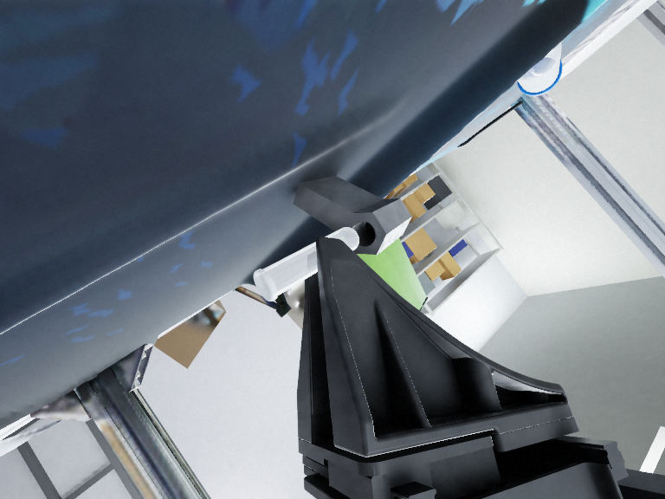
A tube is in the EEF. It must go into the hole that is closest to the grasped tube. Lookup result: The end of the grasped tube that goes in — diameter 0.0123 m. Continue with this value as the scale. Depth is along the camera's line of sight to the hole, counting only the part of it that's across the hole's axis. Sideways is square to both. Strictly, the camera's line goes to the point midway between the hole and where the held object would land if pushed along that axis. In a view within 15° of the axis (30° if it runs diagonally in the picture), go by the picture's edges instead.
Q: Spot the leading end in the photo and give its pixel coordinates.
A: (354,235)
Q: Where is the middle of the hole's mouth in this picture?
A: (363,233)
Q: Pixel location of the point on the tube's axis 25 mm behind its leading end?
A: (317,256)
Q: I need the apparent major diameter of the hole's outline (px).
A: 26
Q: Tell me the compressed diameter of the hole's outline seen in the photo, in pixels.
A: 23
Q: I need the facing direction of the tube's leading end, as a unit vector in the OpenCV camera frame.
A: [0.72, -0.41, 0.56]
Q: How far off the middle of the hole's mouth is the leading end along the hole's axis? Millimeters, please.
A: 1 mm
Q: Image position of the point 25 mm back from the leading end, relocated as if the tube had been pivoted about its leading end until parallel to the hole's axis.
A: (328,250)
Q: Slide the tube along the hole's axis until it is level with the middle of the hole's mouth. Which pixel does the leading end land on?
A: (355,234)
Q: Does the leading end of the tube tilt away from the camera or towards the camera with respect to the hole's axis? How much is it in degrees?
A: 19° towards
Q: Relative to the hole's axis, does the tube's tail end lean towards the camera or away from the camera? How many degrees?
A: 19° away
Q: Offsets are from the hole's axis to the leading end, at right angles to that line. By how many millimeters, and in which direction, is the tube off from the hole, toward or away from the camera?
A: 4 mm away from the camera
